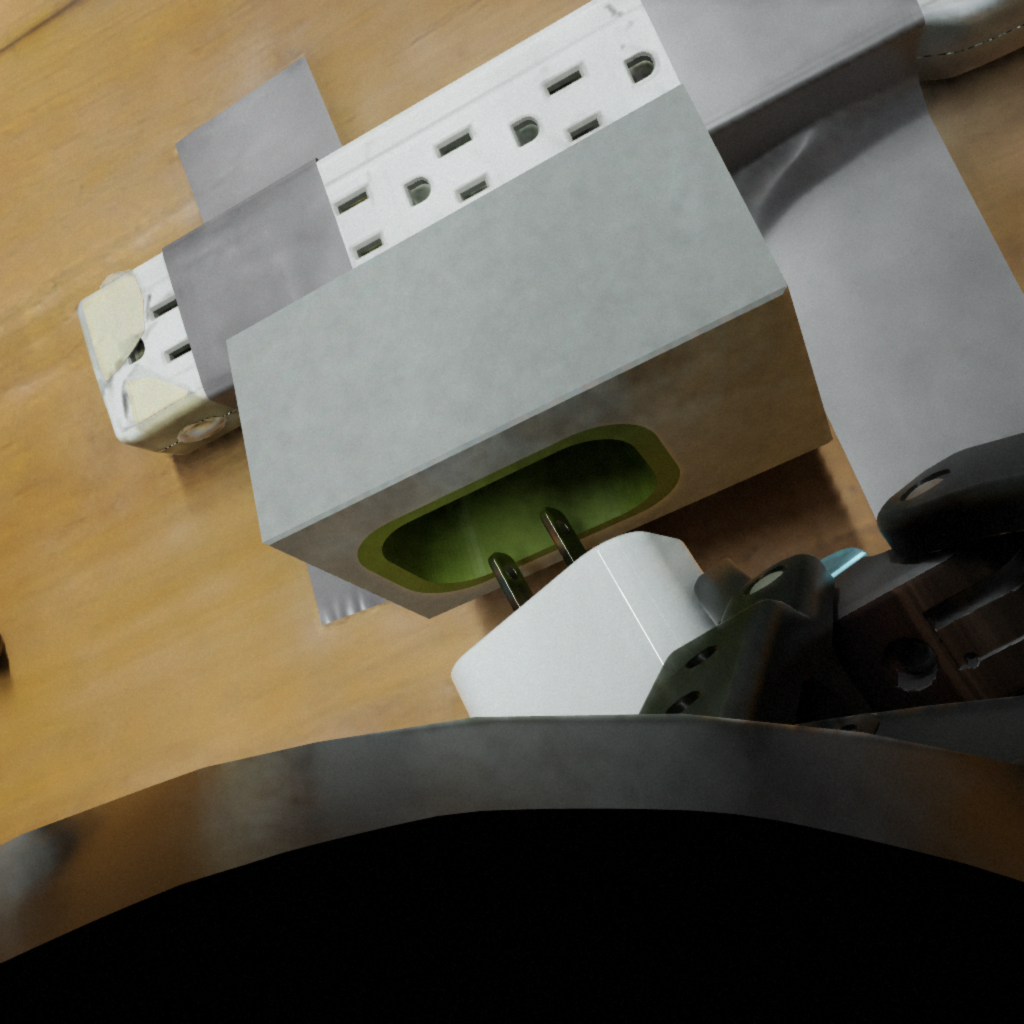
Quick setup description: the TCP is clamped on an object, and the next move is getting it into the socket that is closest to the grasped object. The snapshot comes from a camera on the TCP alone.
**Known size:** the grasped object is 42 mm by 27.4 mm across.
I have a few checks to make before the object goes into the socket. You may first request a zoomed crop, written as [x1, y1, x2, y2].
[270, 310, 740, 780]
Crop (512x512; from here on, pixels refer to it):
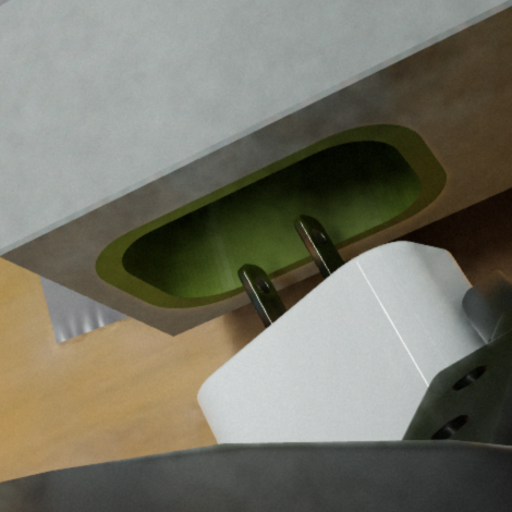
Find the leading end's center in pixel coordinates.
[275, 242]
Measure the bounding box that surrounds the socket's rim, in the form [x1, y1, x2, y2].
[124, 141, 421, 296]
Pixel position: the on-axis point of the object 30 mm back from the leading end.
[367, 406]
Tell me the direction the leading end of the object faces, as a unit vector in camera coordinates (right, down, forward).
[-0.44, -0.78, 0.44]
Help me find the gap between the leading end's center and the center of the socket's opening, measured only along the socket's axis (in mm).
2.7 mm
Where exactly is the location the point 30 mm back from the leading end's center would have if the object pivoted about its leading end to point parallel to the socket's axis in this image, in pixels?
[332, 422]
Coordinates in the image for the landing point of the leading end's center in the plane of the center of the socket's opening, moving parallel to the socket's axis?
[270, 227]
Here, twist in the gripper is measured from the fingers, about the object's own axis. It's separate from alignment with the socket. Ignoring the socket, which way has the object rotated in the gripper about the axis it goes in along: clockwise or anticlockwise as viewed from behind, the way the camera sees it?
anticlockwise
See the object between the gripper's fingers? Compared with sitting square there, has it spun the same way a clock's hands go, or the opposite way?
It has spun the opposite way to a clock's hands, by 17°.
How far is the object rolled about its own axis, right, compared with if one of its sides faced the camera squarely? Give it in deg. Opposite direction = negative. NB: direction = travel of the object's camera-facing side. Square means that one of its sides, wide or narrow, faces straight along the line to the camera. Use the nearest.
-27
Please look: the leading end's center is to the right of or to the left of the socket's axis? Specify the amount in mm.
left, 0.6 mm
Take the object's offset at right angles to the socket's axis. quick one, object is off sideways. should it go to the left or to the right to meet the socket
to the right
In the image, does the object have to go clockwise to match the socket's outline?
Yes.
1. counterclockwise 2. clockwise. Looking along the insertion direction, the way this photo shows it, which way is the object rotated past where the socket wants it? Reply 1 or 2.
1
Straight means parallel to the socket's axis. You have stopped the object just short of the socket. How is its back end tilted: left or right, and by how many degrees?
Right, 11°
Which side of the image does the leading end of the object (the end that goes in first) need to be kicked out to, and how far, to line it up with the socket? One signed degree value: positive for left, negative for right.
-11°
